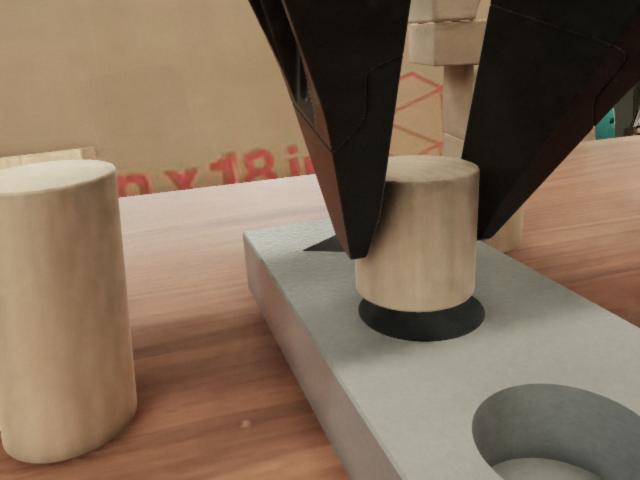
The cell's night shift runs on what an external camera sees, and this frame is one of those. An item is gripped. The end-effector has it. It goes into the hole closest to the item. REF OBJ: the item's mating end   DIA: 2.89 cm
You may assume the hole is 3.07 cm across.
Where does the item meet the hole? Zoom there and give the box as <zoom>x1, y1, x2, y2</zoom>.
<zoom>280, 110, 570, 400</zoom>
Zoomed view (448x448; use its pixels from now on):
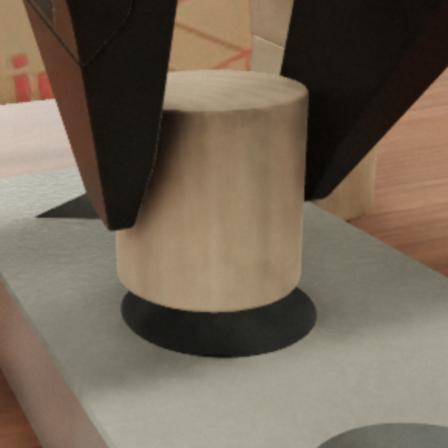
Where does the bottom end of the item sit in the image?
(207, 272)
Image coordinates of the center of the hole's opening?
(216, 307)
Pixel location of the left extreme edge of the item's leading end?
(117, 269)
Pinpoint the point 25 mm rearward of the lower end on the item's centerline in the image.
(209, 120)
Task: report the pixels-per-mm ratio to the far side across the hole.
2.9
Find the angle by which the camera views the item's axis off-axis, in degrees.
65.3°
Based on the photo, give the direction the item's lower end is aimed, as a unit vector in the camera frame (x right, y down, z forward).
[0.04, 0.94, 0.34]
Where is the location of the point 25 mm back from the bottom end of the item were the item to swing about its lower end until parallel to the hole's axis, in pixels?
(208, 121)
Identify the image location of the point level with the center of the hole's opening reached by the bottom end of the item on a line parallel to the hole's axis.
(206, 300)
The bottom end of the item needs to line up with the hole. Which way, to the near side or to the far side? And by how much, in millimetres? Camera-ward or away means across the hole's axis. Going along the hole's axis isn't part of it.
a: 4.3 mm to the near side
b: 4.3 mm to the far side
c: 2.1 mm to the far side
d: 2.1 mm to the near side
d
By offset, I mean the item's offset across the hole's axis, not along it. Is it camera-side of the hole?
No.
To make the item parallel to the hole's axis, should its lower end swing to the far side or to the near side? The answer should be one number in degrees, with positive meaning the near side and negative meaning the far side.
-0.9
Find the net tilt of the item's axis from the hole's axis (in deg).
1.0°
